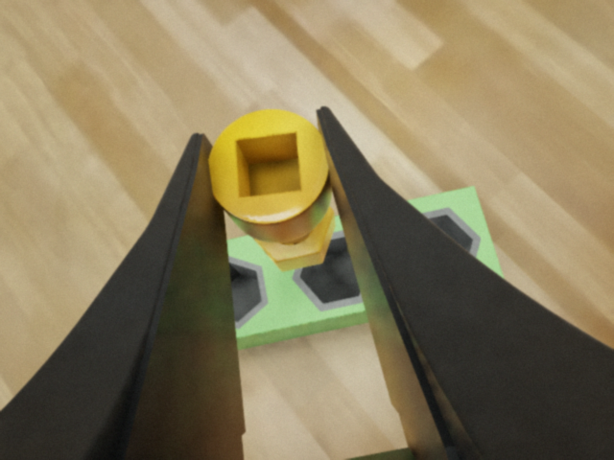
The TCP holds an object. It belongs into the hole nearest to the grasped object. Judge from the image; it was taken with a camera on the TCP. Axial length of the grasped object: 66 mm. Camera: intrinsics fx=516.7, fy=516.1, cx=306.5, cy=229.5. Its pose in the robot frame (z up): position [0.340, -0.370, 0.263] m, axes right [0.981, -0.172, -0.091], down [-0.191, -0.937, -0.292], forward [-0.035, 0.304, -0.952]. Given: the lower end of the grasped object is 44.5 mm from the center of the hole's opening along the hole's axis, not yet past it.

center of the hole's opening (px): [334, 269]

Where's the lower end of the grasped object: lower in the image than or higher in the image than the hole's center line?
higher

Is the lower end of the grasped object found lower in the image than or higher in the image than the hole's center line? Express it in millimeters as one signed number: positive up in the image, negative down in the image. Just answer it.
3

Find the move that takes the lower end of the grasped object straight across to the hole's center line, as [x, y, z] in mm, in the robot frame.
[11.2, -5.2, 0.0]
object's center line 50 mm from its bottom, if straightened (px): [274, 180]
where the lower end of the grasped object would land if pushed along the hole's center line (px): [307, 263]

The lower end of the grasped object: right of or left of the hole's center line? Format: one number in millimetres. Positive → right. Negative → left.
-12

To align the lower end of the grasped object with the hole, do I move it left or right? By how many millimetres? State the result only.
right, 12 mm

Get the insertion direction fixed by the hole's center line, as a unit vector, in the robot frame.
[0.00, 0.00, -1.00]

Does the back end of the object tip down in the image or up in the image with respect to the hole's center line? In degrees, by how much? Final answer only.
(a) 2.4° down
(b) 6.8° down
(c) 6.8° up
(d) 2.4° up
a

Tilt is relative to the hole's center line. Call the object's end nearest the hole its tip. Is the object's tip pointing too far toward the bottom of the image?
No

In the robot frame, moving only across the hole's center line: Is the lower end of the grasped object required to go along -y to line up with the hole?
yes
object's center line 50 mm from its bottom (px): [276, 187]
